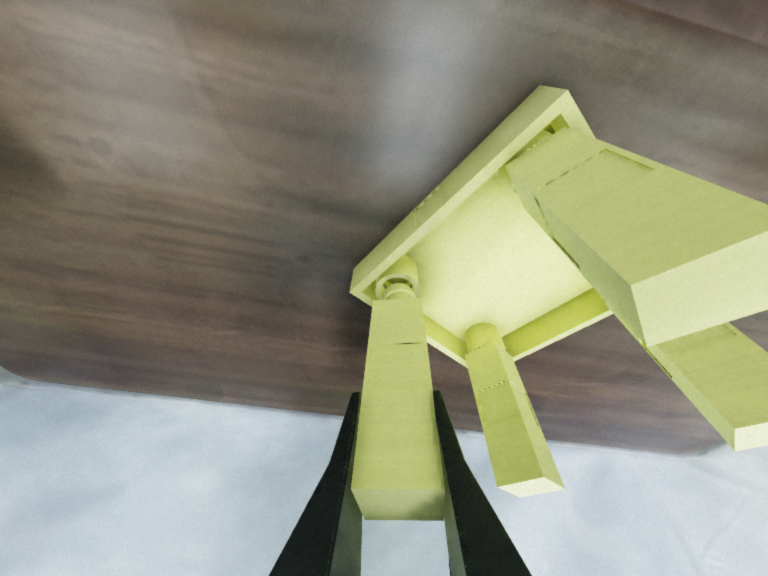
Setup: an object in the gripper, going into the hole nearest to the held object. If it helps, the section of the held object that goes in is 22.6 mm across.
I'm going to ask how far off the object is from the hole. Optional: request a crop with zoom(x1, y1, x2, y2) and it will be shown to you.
zoom(340, 270, 490, 420)
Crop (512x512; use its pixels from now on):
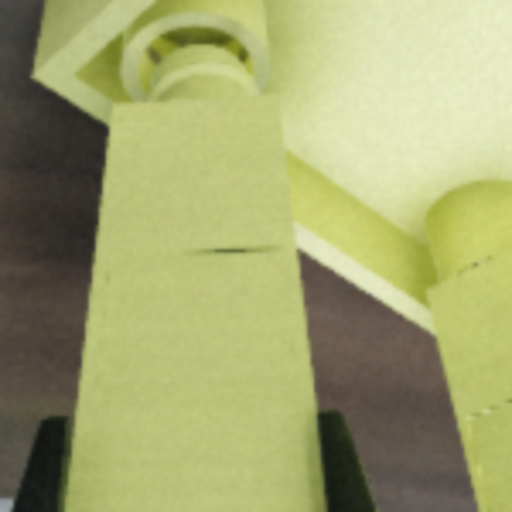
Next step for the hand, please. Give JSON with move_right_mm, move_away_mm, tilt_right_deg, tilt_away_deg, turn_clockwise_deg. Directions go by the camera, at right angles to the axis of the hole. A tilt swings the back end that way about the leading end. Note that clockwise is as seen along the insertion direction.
{"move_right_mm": -0.9, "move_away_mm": 0.2, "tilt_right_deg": 1, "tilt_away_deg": 5, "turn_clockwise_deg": 0}
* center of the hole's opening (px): [195, 71]
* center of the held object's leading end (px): [199, 82]
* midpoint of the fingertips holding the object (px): [200, 476]
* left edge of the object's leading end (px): [150, 83]
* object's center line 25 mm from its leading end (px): [200, 161]
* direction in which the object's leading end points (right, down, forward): [0.04, -0.57, 0.82]
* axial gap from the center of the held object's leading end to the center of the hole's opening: 4.0 mm
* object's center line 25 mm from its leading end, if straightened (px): [202, 169]
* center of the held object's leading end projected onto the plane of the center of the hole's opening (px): [199, 70]
